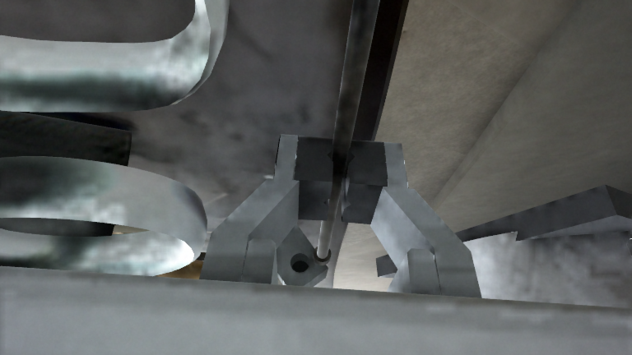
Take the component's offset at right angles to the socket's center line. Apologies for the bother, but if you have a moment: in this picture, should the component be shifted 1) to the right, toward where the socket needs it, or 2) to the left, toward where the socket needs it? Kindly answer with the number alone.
2

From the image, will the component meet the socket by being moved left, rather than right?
Yes

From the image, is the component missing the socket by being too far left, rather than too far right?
No

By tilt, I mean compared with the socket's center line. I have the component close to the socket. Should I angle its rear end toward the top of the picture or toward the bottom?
Bottom

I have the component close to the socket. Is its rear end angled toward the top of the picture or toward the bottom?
Top

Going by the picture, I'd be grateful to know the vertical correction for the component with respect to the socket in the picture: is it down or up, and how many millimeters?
Down, 2 mm
